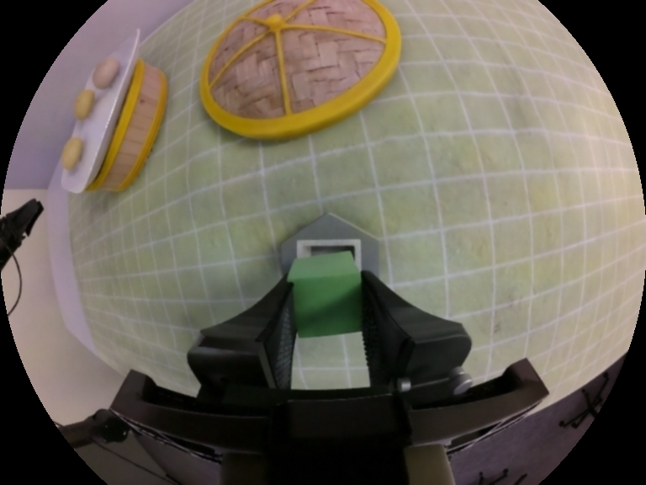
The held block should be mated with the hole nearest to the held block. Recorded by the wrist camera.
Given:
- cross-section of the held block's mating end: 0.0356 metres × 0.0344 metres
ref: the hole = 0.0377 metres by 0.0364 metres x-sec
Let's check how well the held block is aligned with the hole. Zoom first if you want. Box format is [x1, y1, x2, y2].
[260, 230, 370, 340]
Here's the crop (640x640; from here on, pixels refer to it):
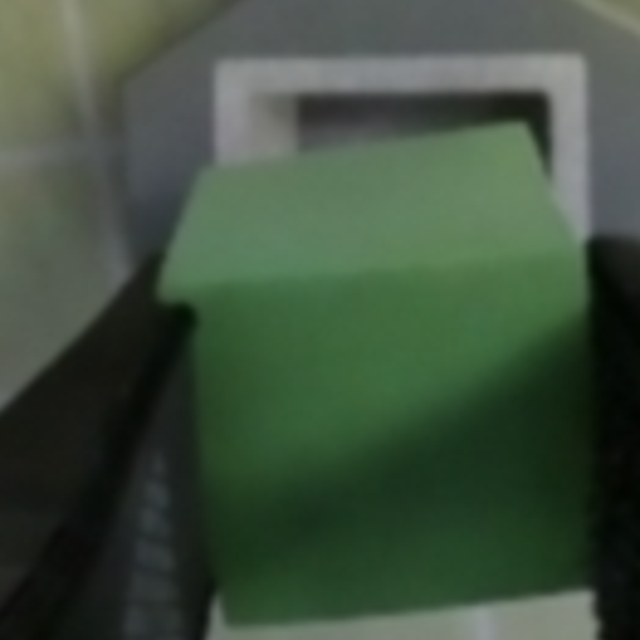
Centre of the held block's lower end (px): (382, 292)
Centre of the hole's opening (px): (398, 241)
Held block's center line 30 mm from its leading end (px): (391, 425)
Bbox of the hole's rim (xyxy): [241, 88, 556, 388]
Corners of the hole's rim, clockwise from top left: (241, 93), (552, 88), (556, 388), (257, 378)
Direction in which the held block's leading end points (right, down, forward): [-0.02, -0.23, 0.97]
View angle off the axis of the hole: 17 degrees
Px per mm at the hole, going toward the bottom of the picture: 8.1
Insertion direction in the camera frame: [0.22, -0.10, 0.97]
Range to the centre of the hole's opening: 15.6 cm
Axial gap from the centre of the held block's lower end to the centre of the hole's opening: 1.63 cm
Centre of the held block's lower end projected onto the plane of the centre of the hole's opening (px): (410, 257)
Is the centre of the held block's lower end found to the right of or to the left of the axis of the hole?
Right
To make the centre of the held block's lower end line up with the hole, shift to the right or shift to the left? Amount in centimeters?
Left, 0.15 cm
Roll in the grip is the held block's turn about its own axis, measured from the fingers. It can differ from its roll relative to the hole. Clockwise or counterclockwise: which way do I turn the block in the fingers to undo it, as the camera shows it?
clockwise
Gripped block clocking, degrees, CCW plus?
+7°
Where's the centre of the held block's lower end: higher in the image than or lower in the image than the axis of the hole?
Lower
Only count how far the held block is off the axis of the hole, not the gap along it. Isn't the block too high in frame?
No
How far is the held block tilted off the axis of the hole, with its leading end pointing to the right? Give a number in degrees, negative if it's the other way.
-14
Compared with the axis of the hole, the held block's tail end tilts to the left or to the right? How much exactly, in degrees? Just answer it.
Right, 14 degrees
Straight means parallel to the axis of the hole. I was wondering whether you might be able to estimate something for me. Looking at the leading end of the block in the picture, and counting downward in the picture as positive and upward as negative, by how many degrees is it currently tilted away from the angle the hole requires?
-7°
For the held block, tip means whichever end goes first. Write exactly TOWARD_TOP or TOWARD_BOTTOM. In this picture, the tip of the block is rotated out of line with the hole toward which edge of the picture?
TOWARD_TOP
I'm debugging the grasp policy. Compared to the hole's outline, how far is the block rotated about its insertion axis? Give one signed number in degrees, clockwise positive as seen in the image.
-5°
